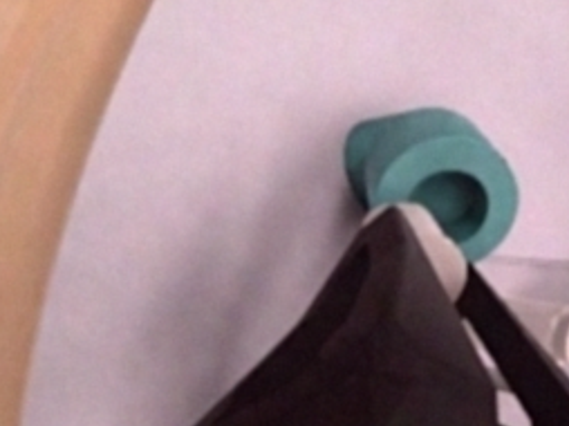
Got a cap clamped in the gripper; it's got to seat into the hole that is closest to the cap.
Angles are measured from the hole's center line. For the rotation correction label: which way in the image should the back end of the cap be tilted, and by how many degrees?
Left, 5°

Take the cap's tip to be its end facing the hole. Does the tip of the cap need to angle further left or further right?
Further right

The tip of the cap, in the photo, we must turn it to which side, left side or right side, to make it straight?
right

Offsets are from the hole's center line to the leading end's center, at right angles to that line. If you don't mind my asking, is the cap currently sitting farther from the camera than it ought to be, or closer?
farther

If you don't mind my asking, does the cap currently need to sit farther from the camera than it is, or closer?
closer

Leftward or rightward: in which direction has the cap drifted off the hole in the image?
Leftward

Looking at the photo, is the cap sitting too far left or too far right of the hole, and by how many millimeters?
Too far left, 17.3 mm
